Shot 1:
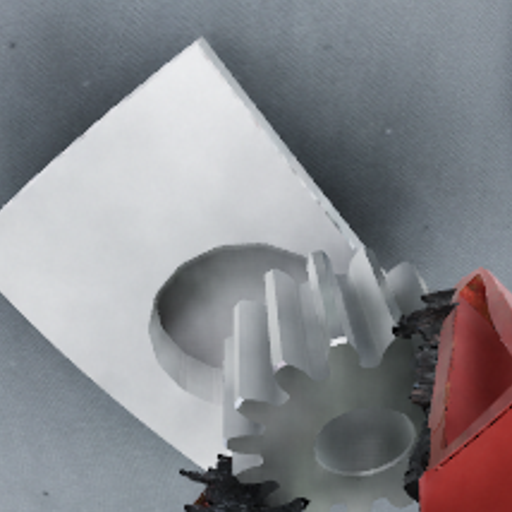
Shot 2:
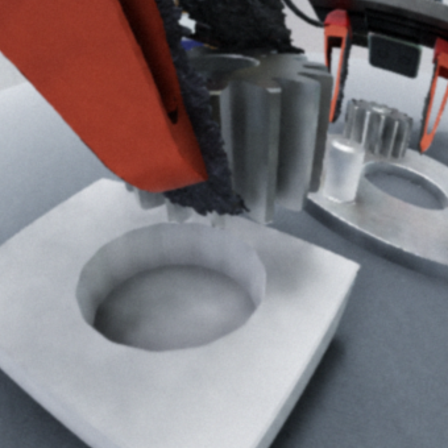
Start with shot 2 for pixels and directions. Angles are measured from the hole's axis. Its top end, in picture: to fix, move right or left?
right
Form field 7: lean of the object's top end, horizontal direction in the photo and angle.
Left, 2°
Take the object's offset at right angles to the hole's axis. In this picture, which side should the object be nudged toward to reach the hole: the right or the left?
It should be nudged toward the left.
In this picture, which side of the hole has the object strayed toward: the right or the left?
It has strayed toward the right.
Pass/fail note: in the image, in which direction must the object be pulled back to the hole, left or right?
Left
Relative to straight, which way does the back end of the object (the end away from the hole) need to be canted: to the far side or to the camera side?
Far side
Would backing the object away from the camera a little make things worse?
Yes
